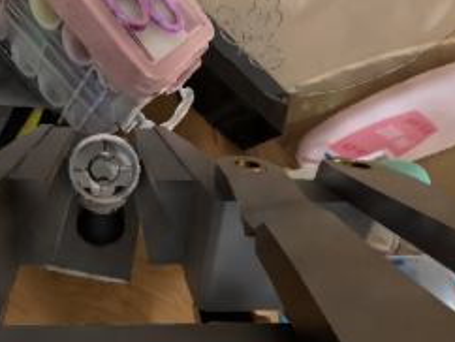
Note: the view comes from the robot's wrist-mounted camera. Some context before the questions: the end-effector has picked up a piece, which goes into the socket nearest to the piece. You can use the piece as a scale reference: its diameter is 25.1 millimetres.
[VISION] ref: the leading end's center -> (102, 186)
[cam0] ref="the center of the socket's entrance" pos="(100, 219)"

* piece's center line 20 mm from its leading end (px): (103, 176)
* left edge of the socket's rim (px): (74, 219)
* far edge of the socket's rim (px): (101, 194)
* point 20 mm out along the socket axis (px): (100, 208)
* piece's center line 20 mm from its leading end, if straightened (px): (103, 168)
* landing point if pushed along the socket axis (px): (102, 196)
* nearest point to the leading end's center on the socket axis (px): (100, 211)
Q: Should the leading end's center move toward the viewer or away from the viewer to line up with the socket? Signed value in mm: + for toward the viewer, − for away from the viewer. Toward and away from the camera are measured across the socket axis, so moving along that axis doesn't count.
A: 11.8
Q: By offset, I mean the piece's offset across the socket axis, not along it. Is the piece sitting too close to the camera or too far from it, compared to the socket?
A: Too far
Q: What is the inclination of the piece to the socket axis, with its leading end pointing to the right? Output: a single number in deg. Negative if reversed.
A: 0
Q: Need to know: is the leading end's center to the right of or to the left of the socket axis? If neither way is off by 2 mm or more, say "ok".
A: ok
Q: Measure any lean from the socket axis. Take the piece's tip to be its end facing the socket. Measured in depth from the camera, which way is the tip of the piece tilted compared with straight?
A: Away from the camera
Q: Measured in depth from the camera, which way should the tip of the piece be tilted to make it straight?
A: Toward the camera
